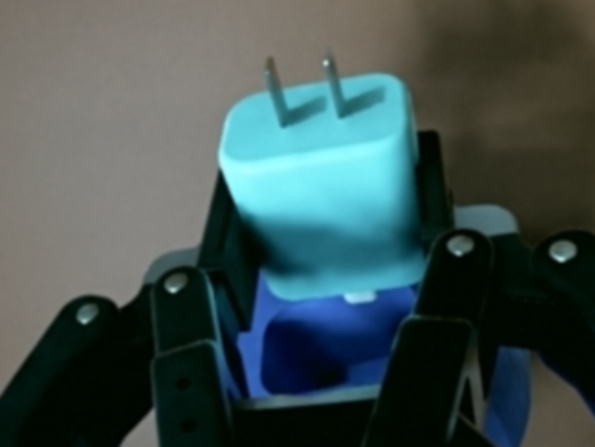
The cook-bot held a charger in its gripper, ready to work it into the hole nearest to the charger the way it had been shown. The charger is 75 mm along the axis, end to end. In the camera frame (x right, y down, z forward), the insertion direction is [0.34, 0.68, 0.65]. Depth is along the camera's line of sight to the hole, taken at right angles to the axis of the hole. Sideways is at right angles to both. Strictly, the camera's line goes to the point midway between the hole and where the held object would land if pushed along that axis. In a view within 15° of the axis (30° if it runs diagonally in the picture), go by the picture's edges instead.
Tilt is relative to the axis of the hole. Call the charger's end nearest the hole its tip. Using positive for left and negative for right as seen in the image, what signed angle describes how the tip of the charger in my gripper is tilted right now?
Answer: 10.4°

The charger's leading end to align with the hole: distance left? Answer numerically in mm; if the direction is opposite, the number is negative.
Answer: 11.8

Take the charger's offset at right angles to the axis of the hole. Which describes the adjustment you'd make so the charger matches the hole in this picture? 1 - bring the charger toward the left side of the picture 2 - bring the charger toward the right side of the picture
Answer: 1

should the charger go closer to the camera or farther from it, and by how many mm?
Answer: closer to the camera, 5.9 mm

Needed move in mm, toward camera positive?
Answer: 5.9 mm

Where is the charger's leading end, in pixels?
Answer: [363, 296]

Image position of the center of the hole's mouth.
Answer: [336, 337]

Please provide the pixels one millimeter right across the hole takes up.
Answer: 3.8

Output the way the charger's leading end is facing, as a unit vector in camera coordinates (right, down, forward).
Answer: [0.16, 0.74, 0.66]

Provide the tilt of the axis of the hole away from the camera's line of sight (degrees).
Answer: 43.2°

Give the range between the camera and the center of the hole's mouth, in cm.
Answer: 20.6 cm

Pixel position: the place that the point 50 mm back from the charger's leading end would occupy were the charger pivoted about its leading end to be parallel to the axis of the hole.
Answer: [282, 163]

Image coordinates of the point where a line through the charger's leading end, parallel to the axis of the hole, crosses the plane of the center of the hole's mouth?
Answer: [365, 299]
